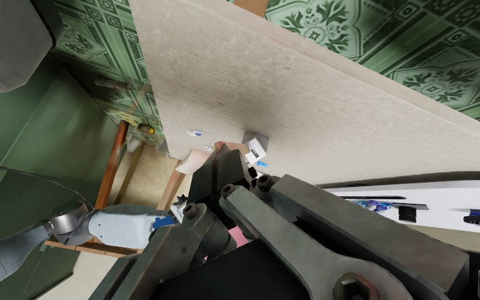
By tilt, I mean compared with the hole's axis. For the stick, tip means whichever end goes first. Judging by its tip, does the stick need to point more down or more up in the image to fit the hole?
up
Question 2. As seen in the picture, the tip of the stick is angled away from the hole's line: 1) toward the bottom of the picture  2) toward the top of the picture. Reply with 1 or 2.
1
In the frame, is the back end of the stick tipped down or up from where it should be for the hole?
up
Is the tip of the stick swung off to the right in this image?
Yes.
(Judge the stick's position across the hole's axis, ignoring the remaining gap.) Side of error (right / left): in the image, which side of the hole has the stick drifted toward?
Left
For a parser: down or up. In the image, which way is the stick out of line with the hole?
up
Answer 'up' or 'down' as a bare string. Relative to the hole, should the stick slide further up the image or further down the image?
down
